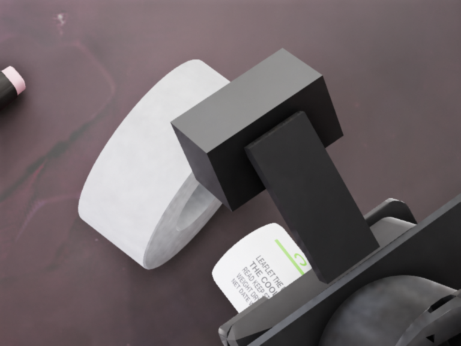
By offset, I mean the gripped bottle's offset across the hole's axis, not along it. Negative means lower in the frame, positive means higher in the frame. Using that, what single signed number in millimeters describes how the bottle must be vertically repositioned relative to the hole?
+9 mm
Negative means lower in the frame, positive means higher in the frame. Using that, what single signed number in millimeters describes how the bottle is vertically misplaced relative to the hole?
-9 mm
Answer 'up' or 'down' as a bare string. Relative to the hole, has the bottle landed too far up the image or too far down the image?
down
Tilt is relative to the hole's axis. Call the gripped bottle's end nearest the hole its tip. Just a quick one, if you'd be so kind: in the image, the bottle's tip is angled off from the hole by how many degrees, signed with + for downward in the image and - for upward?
-14°
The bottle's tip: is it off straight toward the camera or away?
Away, by 5°.
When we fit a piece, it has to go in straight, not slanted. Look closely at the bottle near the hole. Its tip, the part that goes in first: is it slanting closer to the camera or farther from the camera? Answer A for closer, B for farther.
B
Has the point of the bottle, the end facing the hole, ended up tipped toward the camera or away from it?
Away from it
